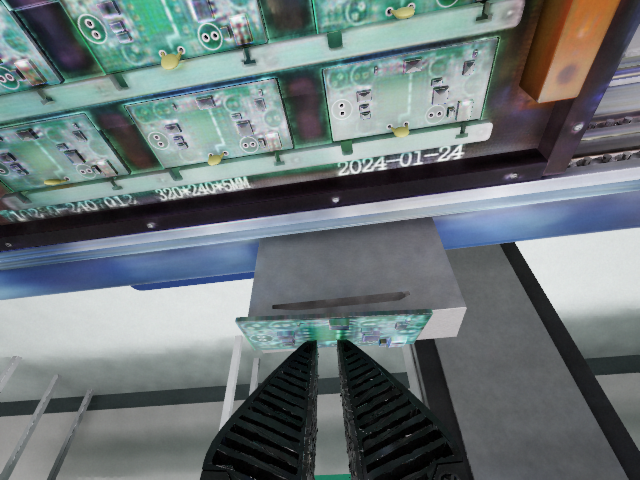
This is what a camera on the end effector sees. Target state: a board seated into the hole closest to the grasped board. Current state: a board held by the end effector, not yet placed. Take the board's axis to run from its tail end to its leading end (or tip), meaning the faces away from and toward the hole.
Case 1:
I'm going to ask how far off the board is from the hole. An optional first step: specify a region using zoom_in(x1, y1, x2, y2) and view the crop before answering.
zoom_in(170, 120, 530, 480)
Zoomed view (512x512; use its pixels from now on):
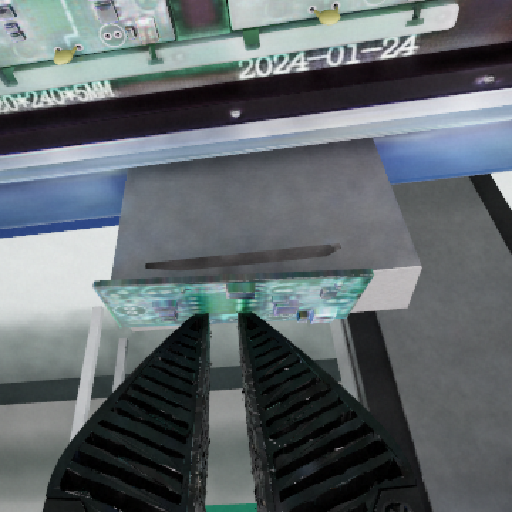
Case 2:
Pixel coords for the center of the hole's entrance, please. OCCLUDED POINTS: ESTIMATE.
[240, 259]
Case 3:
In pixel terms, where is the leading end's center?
[233, 323]
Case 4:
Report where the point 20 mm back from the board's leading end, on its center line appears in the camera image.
[233, 299]
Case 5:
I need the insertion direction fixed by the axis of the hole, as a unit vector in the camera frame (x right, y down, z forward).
[0.16, 0.66, 0.73]
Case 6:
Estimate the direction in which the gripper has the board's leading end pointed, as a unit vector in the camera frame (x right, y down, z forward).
[0.04, 0.59, 0.81]
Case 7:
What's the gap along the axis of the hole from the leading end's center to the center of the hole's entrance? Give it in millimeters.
7.0 mm
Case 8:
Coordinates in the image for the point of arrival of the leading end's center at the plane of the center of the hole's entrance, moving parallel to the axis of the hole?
[236, 332]
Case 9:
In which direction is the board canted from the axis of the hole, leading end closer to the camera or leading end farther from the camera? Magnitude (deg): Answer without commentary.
7.6° farther
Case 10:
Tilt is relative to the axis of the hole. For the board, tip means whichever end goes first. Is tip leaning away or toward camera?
away
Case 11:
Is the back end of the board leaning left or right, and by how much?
Right, 5.7°
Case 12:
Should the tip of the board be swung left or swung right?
It should be swung right.
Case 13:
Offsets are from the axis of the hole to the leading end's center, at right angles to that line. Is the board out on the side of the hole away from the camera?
No
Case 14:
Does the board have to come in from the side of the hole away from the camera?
No
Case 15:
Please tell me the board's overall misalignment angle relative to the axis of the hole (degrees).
9.5
